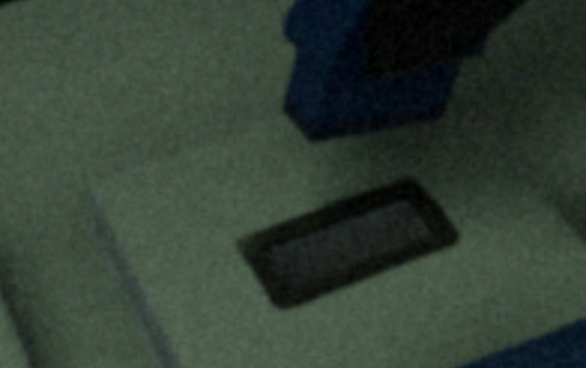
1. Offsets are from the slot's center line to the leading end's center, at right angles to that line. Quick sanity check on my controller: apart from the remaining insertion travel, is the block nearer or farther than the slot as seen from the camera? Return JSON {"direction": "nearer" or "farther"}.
{"direction": "farther"}
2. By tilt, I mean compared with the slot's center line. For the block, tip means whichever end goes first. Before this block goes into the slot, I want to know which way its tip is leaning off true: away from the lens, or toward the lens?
Toward the lens
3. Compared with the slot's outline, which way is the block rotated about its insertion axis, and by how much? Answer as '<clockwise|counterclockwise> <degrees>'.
counterclockwise 4
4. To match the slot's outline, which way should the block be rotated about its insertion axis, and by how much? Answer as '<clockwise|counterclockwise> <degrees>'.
clockwise 4
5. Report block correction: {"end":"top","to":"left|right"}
{"end":"top","to":"left"}
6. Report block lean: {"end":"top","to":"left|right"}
{"end":"top","to":"right"}
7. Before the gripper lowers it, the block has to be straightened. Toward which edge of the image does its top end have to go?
Left
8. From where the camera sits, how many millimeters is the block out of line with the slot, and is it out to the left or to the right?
1.4 mm, to the right
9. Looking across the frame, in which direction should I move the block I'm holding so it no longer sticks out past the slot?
To the left.
